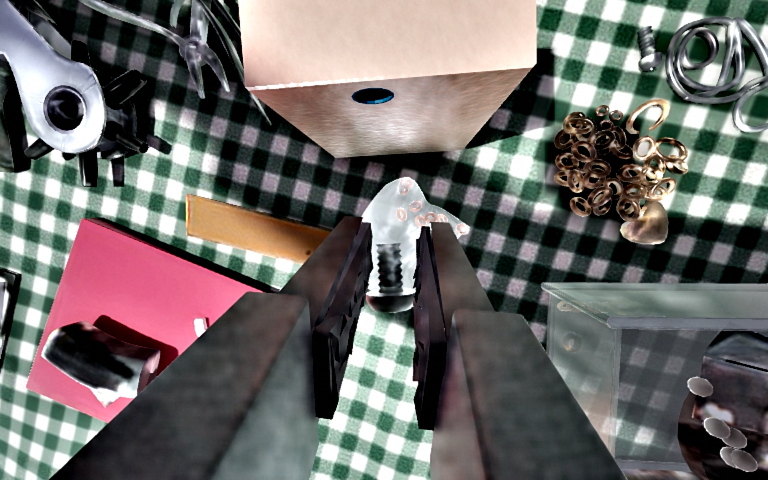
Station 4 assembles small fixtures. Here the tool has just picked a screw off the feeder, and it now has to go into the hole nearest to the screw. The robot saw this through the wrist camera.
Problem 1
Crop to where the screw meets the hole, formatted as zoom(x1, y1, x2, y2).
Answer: zoom(190, 0, 580, 390)
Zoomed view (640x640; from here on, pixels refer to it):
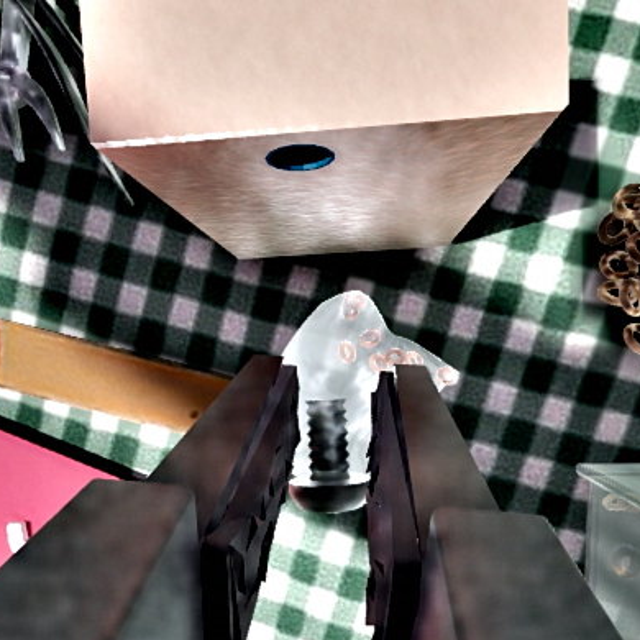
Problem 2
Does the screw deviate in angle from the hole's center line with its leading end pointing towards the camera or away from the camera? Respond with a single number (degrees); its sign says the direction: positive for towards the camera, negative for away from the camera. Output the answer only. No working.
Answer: -5.4
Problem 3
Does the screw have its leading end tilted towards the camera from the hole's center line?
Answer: no
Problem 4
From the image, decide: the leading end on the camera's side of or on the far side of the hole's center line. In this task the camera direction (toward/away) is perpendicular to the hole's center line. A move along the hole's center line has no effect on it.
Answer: far side
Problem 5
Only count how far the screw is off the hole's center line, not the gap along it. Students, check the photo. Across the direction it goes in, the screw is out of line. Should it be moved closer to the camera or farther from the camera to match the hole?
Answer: Closer
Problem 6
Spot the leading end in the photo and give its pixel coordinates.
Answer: (325, 400)
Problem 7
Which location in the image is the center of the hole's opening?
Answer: (300, 158)
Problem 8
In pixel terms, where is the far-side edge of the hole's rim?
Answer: (301, 169)
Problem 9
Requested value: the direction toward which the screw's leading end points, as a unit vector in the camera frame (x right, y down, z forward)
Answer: [-0.05, -1.00, 0.01]
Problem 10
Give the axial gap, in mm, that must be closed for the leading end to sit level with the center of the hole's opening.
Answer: 33 mm
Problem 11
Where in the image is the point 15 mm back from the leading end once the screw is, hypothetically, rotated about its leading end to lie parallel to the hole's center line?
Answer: (330, 501)
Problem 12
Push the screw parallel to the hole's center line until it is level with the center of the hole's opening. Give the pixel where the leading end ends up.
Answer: (315, 168)
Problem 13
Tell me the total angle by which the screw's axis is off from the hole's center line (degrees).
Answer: 5.4 degrees
